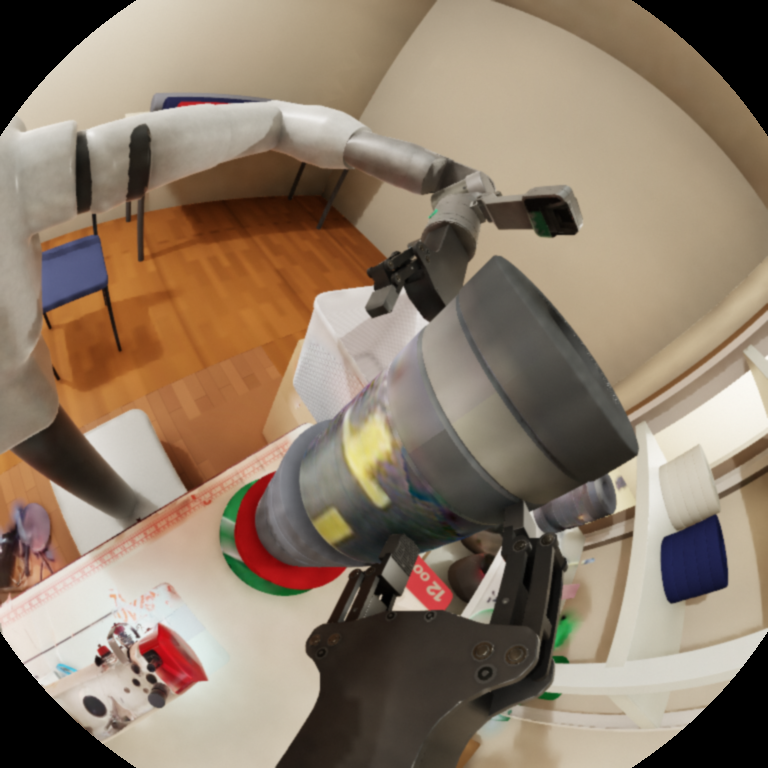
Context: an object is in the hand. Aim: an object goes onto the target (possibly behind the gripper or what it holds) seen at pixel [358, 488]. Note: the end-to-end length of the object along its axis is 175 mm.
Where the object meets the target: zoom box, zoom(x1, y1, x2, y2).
zoom(200, 230, 650, 680)
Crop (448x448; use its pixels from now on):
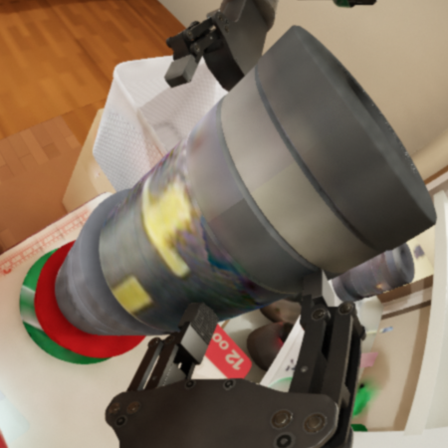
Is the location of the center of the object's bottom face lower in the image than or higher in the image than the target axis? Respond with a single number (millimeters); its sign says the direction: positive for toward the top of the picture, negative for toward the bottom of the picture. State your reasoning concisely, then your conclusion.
Leading end at [167, 259], target at [157, 257]
Gap along the axis ≈ 15.5 mm
Pushed straight on, it lands at [159, 263]
Its miss has a component of 6.6 px toward the bottom of the picture
Scale that way ≈ 1.17 px/mm
Offset = 6.6 / 1.17 = 5.6 mm
Answer: -5.6
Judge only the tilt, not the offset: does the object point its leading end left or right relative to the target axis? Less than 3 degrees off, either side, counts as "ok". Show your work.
Leading end at [167, 259]
50 mm back along its center line: [209, 233]
If it were straight, that would be at [201, 240]
The difference has a component of 9.3 px right
At about 1.34 px/mm, that's 9.3 / 1.34 = 6.9 mm
Its back end leans asin(6.9 / 50) = 8° that way, so its leading end points left
Answer: left
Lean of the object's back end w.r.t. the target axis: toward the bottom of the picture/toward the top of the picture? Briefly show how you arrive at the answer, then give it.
Leading end at [167, 259]
50 mm back along its center line: [209, 233]
If it were straight, that would be at [201, 240]
The difference has a component of 8.3 px toward the top of the picture
At about 1.44 px/mm, that's 8.3 / 1.44 = 5.8 mm
Its back end leans asin(5.8 / 50) = 7° that way, so its leading end points toward the bottom of the picture
Answer: up
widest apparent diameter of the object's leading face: 146 px
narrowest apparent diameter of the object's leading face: 115 px
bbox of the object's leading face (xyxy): [98, 194, 223, 332]
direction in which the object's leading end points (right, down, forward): [-0.58, 0.56, 0.59]
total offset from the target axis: 5.9 mm
